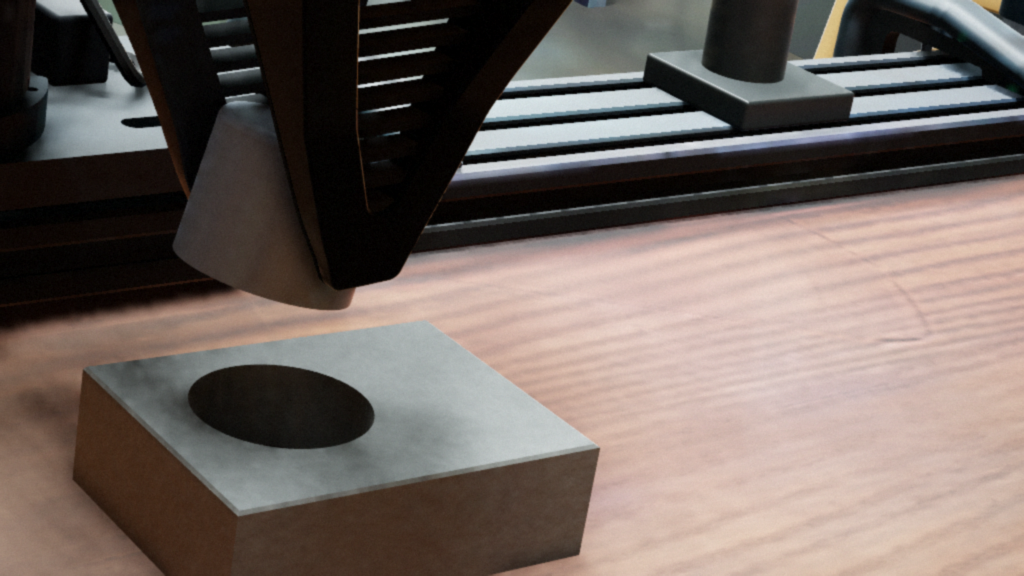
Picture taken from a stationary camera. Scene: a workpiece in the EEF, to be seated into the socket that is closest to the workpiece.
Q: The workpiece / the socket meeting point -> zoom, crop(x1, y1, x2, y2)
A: crop(30, 90, 440, 500)
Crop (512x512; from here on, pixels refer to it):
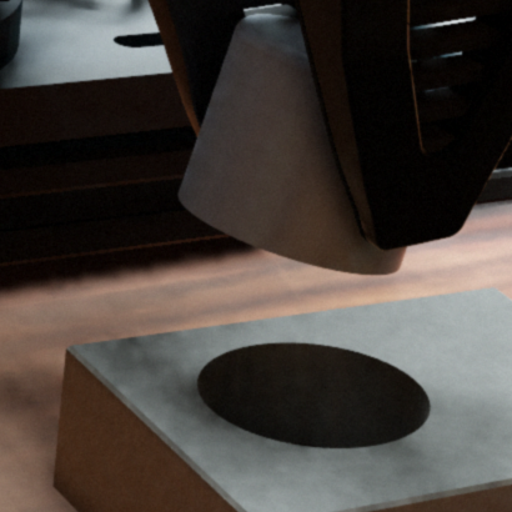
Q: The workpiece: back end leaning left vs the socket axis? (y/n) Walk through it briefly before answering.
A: Lower end at (290, 229)
10 mm back along its center line: (312, 162)
If it were straight, that would be at (298, 162)
The difference has a component of 14.0 px right
At about 7.34 px/mm, that's 14.0 / 7.34 = 1.9 mm
Its back end leans asin(1.9 / 10) = 11° that way, so its lower end points left
Final answer: no
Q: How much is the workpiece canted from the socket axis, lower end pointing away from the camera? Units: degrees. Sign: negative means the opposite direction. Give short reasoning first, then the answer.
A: If it were straight, the workpiece would be seen about 67° from end-on
It's seen about 77° from end-on
Its back end leans 77 - 67 = 10° farther from the camera, so its lower end points closer to the camera
Final answer: -10
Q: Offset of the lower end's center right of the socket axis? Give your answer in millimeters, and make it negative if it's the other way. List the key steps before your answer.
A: Lower end at (290, 229), socket at (314, 393)
Gap along the axis ≈ 23.2 mm
Pushed straight in, it lands at (271, 379)
Its miss has a component of 44.8 px left
Scale that way ≈ 7.14 px/mm
Offset = 44.8 / 7.14 = 6.3 mm
Final answer: -6.3
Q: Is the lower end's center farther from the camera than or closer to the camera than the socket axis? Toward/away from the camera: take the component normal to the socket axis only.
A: farther
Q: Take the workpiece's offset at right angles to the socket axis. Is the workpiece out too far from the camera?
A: Yes
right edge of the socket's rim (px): (430, 407)
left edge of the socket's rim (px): (197, 379)
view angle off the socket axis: 64°
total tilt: 14°
